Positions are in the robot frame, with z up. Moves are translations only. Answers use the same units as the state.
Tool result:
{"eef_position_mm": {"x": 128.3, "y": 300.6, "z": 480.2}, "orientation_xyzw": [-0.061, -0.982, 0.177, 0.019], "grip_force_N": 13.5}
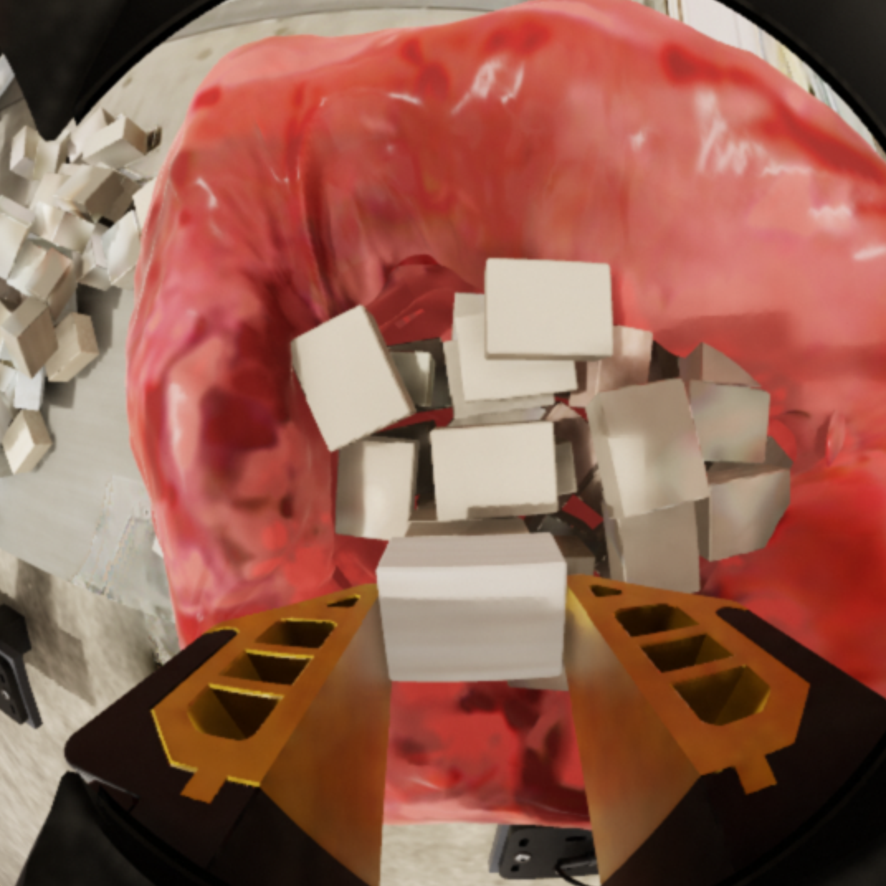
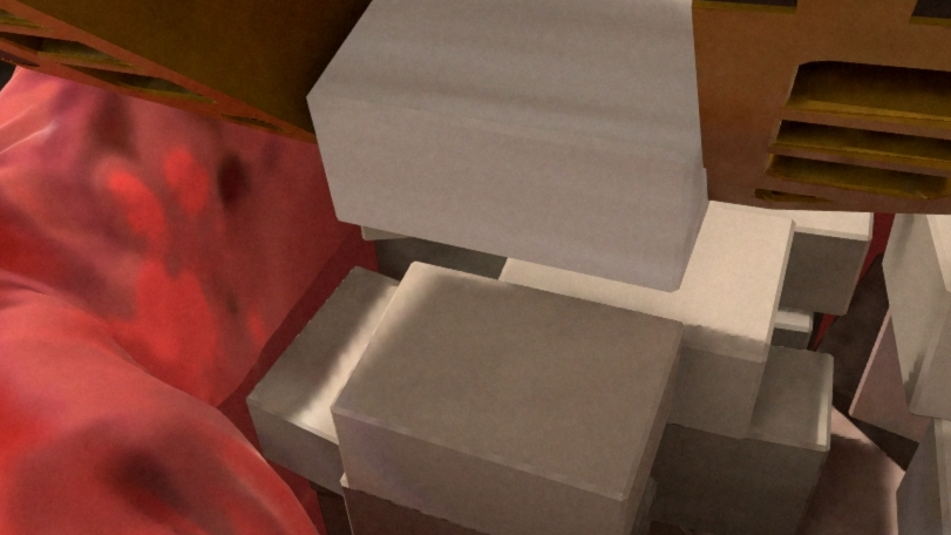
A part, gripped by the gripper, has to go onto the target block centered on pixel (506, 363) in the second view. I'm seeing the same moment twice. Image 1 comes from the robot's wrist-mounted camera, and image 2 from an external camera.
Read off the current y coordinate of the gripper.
300.6
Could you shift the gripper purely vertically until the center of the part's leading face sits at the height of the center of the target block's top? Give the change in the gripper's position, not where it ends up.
{"x": 0.0, "y": 0.0, "z": -24.7}
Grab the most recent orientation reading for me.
[-0.061, -0.982, 0.177, 0.019]
